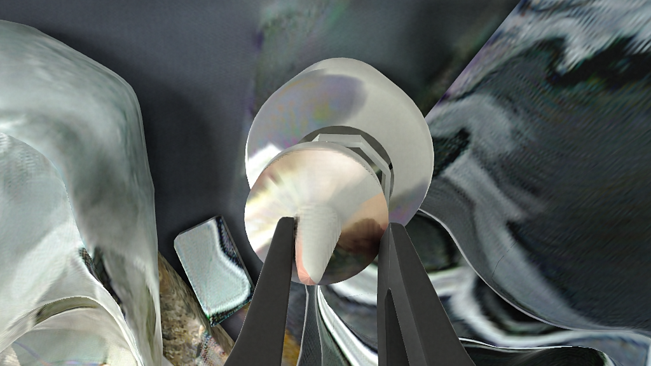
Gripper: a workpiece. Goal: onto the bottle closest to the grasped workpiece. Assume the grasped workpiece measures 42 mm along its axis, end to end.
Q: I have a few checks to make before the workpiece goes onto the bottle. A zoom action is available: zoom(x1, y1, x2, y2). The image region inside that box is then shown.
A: zoom(210, 100, 450, 340)
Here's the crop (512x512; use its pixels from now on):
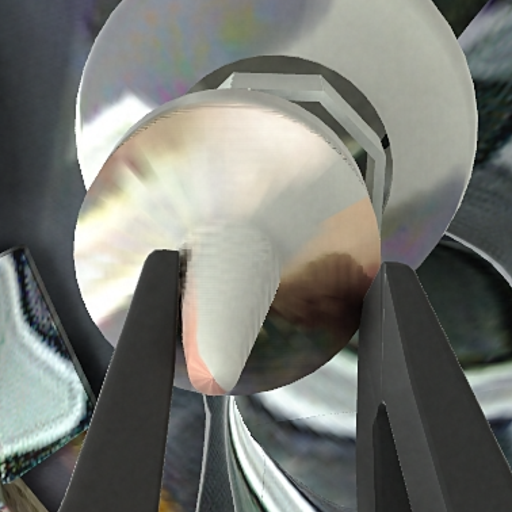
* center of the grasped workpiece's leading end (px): (231, 223)
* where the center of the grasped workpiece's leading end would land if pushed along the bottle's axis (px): (231, 218)
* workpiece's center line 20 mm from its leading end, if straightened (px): (222, 286)
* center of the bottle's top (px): (273, 197)
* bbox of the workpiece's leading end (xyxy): [93, 87, 369, 348]
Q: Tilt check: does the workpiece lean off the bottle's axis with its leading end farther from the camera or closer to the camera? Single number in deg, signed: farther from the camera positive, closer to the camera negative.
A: +1
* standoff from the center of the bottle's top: 2 mm
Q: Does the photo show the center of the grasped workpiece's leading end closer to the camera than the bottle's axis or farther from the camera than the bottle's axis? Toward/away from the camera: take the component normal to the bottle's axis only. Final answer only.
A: farther
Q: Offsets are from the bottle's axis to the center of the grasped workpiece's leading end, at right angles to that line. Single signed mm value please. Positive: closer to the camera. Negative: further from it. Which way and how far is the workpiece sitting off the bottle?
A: -4
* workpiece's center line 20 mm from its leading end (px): (224, 283)
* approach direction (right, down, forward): [0.03, -0.31, 0.95]
